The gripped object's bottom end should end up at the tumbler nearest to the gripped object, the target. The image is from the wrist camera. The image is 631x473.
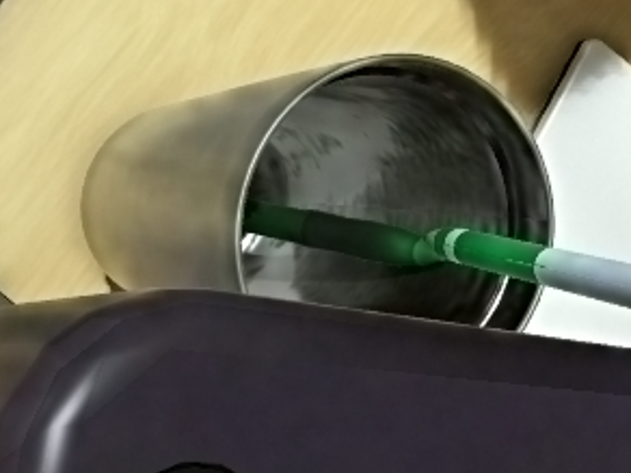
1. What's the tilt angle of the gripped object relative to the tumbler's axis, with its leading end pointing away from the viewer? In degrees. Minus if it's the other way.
2.6
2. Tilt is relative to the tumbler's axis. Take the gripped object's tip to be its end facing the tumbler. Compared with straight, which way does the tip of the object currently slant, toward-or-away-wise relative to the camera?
Away from the camera
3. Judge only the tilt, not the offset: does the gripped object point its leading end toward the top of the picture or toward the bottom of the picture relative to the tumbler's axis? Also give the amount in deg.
up, 2.1°
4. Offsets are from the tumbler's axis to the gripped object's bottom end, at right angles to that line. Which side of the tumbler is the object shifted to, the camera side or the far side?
The far side, 3.9 mm.
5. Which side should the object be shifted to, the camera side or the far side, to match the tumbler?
The camera side, 3.9 mm.
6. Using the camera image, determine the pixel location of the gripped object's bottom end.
[426, 237]
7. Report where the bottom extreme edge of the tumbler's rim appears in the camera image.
[381, 403]
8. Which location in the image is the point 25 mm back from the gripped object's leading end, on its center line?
[475, 249]
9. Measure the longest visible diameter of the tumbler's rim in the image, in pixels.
343 px
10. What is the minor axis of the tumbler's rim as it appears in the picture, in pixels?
303 px
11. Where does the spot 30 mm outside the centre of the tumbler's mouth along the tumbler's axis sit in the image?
[471, 238]
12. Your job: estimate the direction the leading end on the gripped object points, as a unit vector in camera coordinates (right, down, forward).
[-0.47, 0.02, 0.88]
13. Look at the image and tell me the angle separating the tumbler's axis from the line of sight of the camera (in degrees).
26.0°
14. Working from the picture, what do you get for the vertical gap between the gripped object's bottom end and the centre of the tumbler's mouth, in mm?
2.2 mm
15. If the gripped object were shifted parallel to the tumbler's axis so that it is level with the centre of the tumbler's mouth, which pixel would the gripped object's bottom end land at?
[421, 237]
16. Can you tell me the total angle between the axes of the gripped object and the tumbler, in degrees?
3.3°
